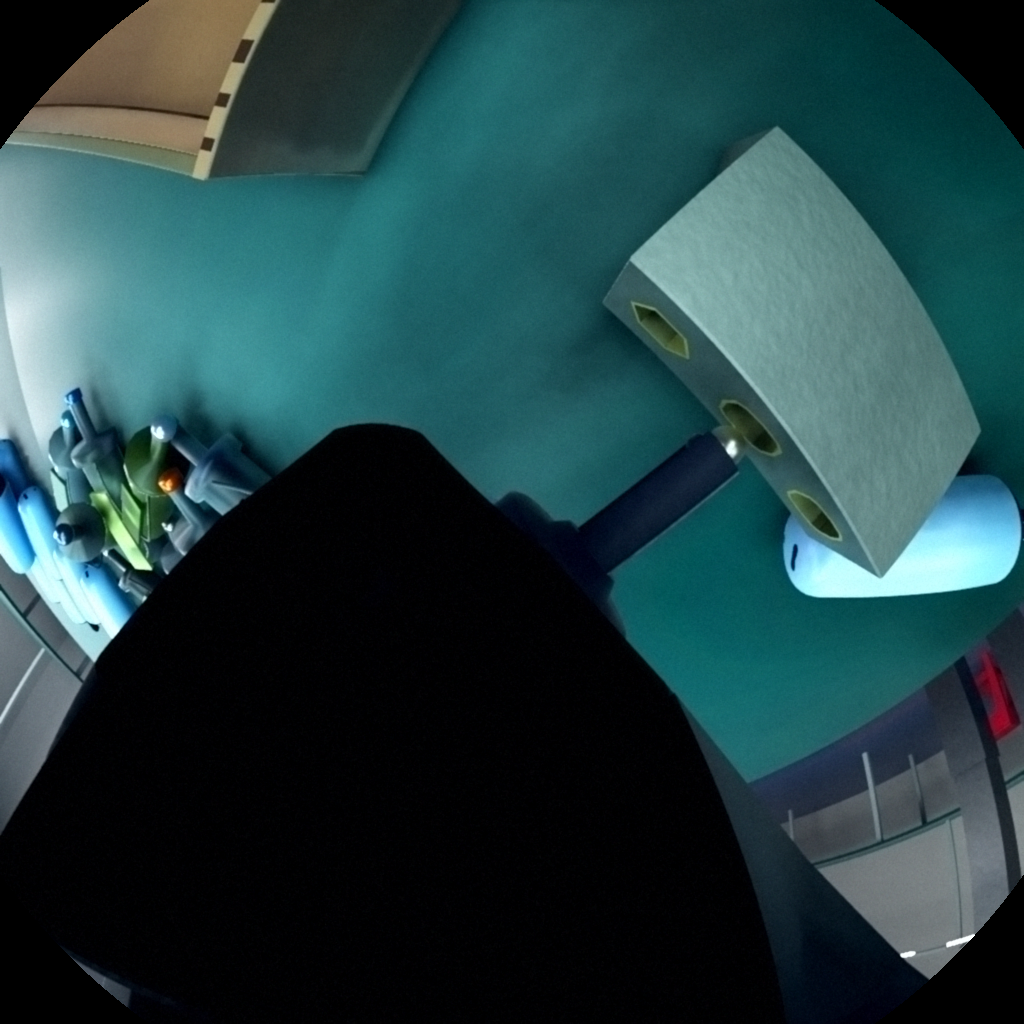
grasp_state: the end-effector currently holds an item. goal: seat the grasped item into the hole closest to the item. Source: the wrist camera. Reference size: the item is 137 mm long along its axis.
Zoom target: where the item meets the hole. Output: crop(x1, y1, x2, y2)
crop(570, 340, 850, 620)
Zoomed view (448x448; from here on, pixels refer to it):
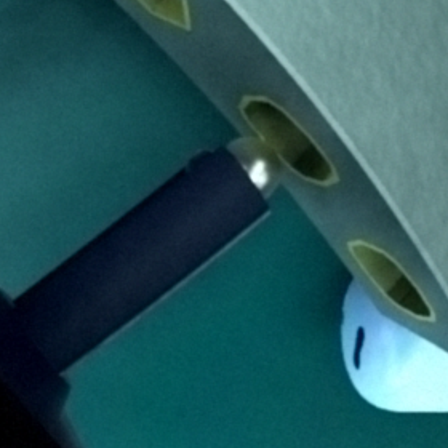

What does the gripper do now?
Swing the item's back end 8° down in the image and 3° away from the camera, pivoting on its leading end. Then push it straight in.
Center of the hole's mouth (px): [287, 141]
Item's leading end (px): [273, 150]
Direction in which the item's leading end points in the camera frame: [0.77, -0.61, -0.20]
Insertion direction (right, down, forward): [0.67, -0.71, -0.22]
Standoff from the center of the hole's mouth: 2 mm
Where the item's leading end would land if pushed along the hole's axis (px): [284, 137]
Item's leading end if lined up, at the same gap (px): [276, 153]
